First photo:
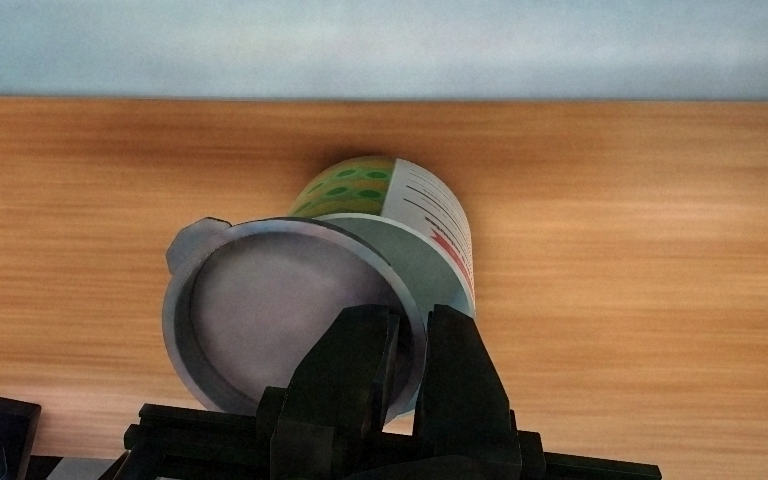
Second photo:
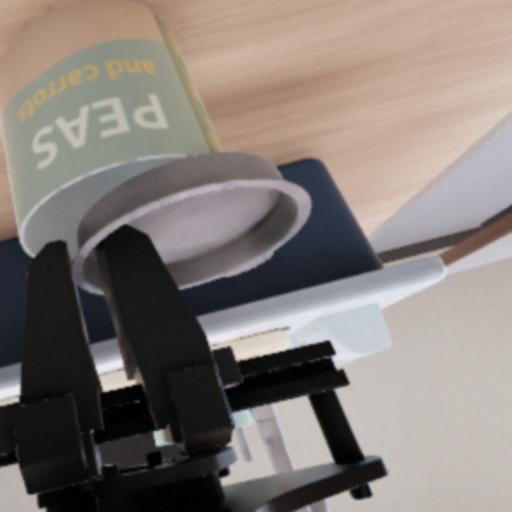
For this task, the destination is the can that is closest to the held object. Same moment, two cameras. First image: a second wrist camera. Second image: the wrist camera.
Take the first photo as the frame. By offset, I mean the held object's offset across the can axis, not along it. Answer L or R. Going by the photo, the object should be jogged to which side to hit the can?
R
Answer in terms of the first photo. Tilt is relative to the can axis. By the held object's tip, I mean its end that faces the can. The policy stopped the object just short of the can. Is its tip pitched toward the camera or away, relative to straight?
Its tip is pitched toward the camera.
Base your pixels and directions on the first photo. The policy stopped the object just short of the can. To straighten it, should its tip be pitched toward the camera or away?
Its tip should be pitched away from the camera.
